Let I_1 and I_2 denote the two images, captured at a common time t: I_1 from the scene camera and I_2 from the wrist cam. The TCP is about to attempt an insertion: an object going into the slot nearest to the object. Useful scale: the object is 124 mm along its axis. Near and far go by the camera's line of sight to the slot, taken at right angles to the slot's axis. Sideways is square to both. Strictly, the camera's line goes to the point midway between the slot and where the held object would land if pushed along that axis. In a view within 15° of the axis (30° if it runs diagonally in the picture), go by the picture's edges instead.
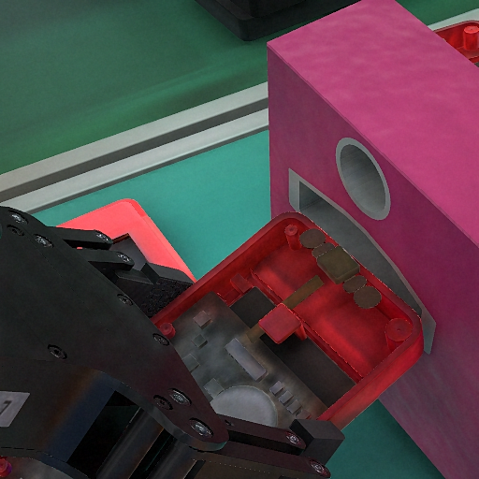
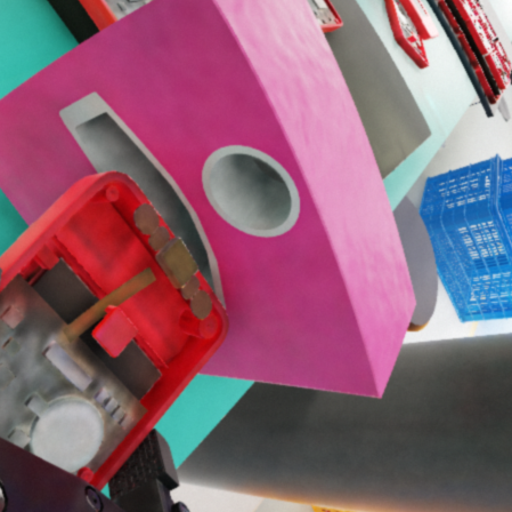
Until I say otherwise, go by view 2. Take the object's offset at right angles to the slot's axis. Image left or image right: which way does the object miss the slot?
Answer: Image right
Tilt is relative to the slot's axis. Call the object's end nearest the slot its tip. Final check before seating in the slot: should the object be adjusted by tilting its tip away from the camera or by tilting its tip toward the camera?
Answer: It should be adjusted by tilting its tip 13° away from the camera.
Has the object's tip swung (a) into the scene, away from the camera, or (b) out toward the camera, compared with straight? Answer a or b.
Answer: b
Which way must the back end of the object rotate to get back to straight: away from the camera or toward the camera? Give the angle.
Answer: Toward the camera, 13°
